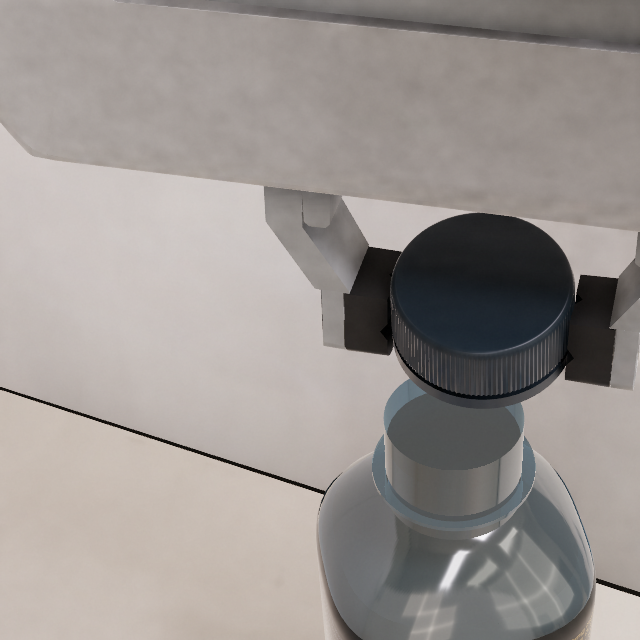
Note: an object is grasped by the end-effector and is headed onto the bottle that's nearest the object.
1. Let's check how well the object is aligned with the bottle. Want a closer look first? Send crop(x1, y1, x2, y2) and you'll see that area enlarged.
crop(250, 250, 640, 640)
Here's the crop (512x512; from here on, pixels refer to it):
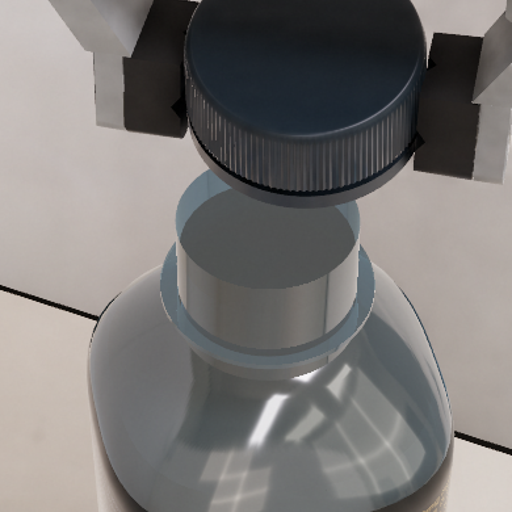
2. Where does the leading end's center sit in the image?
[305, 109]
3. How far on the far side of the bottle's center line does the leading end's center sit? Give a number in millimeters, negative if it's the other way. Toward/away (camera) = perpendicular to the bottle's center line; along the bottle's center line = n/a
-4.0
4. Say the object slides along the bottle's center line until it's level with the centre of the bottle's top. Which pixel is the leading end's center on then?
[303, 236]
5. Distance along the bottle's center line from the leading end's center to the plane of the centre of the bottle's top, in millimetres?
31.1 mm
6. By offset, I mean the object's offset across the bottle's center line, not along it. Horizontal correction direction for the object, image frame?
left
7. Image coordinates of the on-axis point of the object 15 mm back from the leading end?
[305, 54]
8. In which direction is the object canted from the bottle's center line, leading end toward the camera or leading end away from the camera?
Away
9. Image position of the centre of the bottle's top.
[267, 219]
